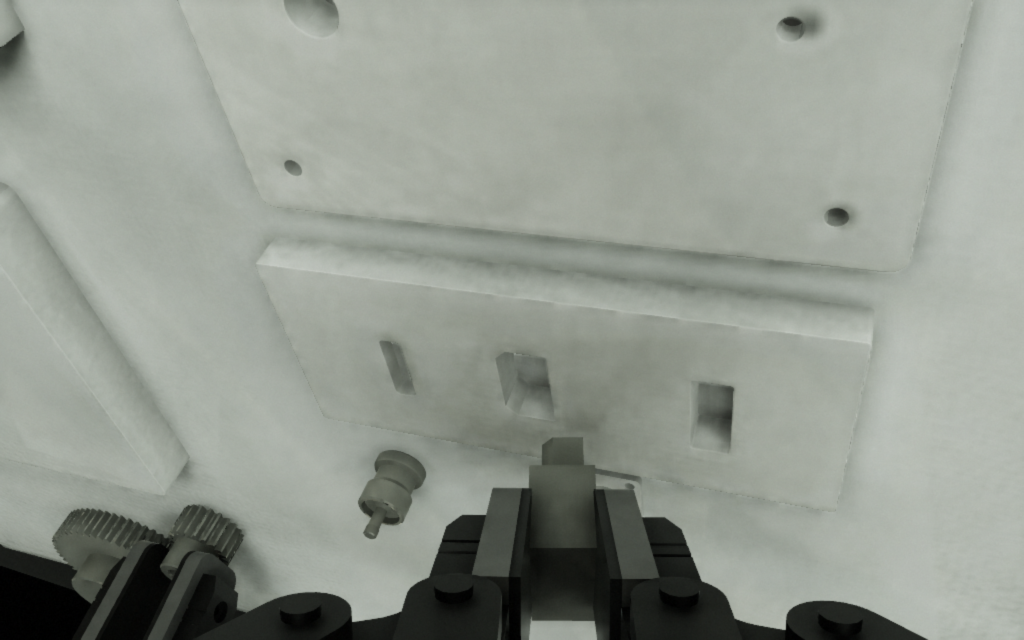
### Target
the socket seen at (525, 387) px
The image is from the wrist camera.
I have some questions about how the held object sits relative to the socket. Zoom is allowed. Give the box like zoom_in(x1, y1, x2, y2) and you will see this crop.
zoom_in(390, 240, 790, 640)
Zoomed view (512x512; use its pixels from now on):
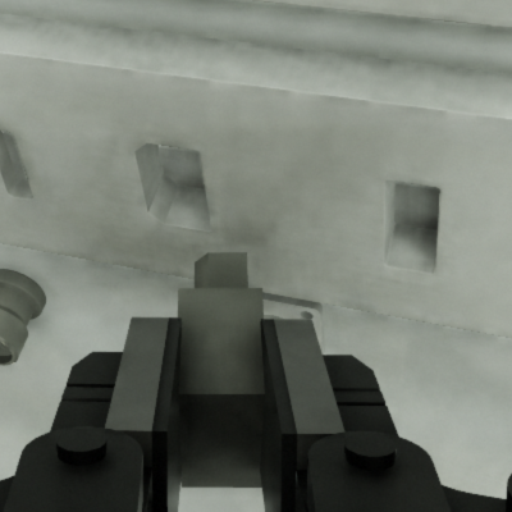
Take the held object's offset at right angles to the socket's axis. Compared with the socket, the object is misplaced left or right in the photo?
Right
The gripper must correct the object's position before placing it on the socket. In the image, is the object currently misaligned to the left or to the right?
To the right
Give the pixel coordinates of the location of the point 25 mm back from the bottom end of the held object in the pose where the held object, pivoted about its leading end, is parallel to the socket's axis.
(172, 438)
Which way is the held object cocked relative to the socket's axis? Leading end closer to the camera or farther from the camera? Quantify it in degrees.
farther, 11.6°
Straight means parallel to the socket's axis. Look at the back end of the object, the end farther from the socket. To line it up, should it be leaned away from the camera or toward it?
Away
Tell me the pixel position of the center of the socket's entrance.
(172, 188)
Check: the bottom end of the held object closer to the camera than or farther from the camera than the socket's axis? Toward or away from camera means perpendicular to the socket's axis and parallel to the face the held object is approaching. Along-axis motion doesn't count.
farther
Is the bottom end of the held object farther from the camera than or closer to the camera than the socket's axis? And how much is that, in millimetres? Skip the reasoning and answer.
farther, 2.2 mm
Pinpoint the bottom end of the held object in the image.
(221, 290)
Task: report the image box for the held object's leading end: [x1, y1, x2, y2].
[194, 252, 247, 326]
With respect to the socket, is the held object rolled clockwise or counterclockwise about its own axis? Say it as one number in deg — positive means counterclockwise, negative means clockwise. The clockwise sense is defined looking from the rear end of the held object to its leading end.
-3.4
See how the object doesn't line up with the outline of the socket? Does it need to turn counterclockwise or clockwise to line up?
counterclockwise
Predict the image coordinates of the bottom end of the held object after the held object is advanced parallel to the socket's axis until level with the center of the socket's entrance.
(243, 223)
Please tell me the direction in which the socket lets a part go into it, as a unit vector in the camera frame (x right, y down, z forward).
[0.30, -0.71, 0.64]
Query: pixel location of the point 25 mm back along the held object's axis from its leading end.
(222, 432)
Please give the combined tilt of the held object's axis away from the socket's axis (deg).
17.6°
